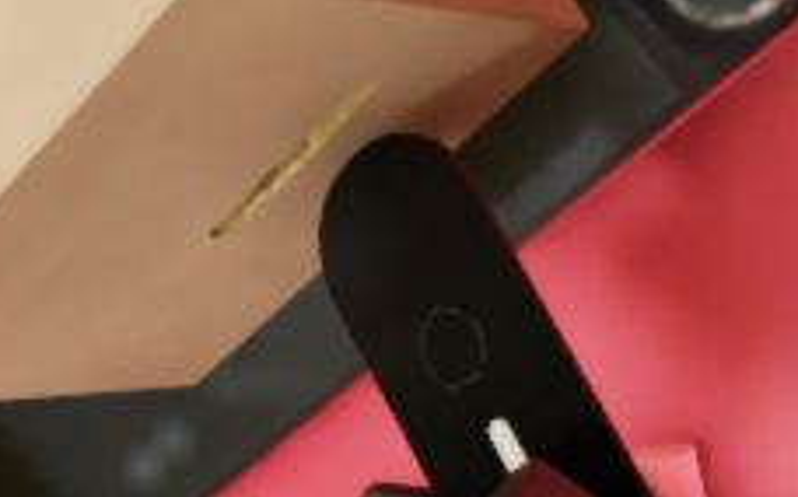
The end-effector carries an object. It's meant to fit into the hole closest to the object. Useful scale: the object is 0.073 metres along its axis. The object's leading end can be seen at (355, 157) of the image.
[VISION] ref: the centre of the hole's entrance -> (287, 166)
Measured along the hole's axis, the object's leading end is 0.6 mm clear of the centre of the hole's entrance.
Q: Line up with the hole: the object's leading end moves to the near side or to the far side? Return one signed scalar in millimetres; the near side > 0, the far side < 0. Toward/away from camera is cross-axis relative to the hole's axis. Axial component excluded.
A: 3.3
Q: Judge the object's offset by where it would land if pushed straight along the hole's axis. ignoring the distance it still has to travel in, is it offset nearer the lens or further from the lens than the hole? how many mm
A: further from the lens, 3.3 mm
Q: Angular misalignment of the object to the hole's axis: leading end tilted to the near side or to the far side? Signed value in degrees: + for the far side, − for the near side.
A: -1
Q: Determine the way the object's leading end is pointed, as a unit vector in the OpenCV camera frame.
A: [-0.43, -0.85, 0.32]
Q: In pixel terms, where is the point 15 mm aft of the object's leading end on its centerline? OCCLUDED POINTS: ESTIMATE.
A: (442, 316)
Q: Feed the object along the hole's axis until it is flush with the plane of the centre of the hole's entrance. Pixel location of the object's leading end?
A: (351, 151)
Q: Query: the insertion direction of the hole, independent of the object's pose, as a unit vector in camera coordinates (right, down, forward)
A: [-0.42, -0.84, 0.34]
